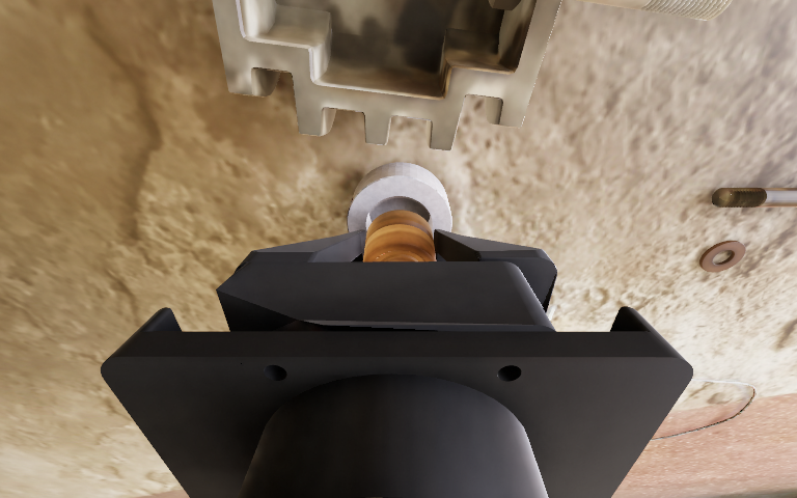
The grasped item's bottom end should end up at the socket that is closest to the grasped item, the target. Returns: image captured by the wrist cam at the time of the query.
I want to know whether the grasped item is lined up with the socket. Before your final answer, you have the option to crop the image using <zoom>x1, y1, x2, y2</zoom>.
<zoom>340, 170, 470, 300</zoom>
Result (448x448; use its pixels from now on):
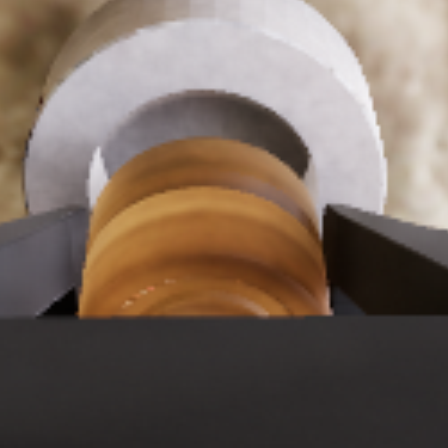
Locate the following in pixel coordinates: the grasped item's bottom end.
[204, 226]
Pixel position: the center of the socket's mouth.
[203, 195]
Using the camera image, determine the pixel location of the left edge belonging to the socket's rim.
[88, 190]
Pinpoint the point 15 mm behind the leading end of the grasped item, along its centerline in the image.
[204, 294]
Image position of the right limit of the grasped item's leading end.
[316, 229]
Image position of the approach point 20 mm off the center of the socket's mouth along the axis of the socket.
[200, 269]
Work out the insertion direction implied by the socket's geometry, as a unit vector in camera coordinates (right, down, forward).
[0.02, -0.56, 0.82]
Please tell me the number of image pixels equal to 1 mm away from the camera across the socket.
5.7
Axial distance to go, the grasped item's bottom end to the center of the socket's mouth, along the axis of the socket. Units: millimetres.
6 mm
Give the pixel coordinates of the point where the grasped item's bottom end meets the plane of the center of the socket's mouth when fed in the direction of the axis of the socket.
[205, 206]
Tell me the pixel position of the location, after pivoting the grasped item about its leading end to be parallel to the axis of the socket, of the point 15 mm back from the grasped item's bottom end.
[202, 285]
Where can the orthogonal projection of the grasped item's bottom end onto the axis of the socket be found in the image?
[202, 215]
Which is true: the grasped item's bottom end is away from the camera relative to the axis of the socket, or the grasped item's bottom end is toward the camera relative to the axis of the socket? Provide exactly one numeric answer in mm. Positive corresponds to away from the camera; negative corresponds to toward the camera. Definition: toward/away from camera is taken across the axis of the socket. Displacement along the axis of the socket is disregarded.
+2
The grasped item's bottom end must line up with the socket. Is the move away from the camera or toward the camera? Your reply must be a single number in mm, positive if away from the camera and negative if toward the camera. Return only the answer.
-2
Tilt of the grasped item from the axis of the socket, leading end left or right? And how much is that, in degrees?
Left, 1 deg
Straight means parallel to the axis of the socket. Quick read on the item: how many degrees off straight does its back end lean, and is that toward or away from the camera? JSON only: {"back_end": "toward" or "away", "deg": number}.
{"back_end": "away", "deg": 7}
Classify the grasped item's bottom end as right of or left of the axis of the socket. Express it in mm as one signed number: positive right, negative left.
0
